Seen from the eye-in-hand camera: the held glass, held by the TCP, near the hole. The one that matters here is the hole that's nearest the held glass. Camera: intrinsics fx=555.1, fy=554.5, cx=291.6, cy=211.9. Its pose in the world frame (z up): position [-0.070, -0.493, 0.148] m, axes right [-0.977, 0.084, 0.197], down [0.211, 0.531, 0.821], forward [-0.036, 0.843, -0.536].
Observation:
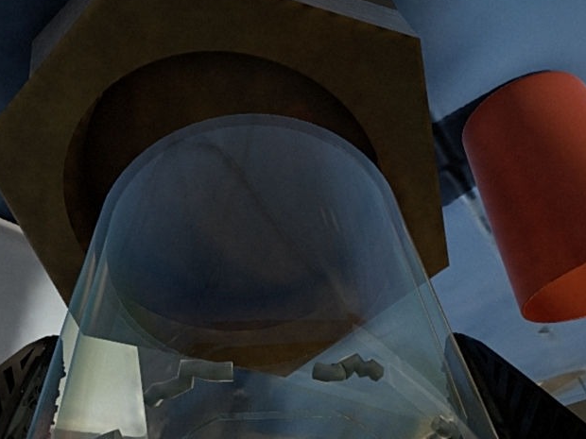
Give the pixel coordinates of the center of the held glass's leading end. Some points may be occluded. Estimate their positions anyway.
[253, 259]

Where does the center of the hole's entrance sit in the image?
[225, 211]

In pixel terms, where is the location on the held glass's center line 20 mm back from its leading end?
[256, 312]

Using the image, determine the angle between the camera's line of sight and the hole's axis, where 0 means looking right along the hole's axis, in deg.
31.1

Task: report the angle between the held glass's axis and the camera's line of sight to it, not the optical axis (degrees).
33.5

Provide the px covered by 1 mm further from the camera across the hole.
3.5

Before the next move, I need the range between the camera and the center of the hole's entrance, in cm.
13.7 cm

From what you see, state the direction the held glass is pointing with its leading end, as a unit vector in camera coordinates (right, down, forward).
[-0.10, -0.48, 0.87]

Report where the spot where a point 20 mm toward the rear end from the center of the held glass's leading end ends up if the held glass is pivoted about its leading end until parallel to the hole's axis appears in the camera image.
[247, 314]

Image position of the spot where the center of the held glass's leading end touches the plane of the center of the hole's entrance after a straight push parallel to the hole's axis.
[255, 243]

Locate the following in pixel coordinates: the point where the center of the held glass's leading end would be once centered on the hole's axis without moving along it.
[221, 226]

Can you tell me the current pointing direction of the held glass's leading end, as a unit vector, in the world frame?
[-0.04, 0.47, -0.88]

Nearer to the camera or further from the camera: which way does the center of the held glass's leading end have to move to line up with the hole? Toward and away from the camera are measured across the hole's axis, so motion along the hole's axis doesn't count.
Nearer

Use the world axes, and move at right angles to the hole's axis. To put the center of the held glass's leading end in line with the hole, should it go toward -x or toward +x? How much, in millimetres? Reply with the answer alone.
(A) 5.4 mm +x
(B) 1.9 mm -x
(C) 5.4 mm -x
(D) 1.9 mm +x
A

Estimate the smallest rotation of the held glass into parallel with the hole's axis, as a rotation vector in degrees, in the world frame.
[-1, 5, 3]

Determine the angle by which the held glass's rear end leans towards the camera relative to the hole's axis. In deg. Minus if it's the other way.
2.8

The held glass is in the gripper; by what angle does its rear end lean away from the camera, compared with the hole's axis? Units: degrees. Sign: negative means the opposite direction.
-2.8

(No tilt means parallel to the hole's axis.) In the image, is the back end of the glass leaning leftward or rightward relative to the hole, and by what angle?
Rightward, 5.5°

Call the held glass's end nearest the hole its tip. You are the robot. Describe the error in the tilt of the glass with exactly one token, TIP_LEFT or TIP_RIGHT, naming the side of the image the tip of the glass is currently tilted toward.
TIP_LEFT

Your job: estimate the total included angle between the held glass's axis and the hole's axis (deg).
6.2
